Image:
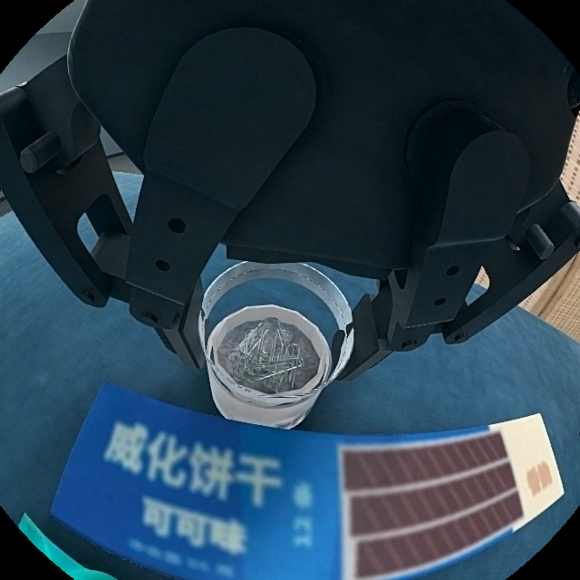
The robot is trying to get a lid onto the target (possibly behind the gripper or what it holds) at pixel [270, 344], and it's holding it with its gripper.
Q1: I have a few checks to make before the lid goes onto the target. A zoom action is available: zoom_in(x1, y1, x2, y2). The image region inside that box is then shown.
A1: zoom_in(180, 250, 370, 440)
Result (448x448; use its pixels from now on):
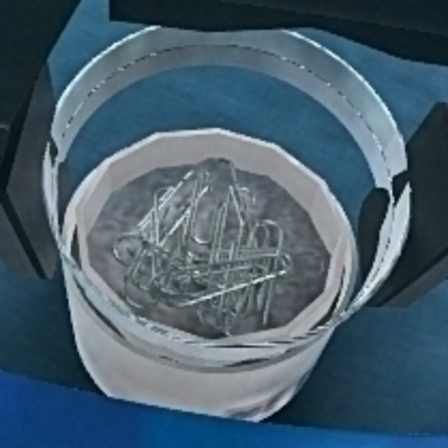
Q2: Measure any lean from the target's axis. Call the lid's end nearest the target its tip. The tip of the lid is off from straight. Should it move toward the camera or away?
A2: toward
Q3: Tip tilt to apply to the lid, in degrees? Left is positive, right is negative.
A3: -2°
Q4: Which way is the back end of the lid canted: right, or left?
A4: It's canted right.
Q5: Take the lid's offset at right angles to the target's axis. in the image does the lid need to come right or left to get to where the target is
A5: left
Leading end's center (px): (223, 195)
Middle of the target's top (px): (213, 222)
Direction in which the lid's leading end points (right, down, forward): [-0.17, 0.57, 0.80]
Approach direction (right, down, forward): [-0.16, 0.77, 0.62]
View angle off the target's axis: 39°
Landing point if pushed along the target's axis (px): (218, 222)
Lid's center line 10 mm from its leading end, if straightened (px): (230, 155)
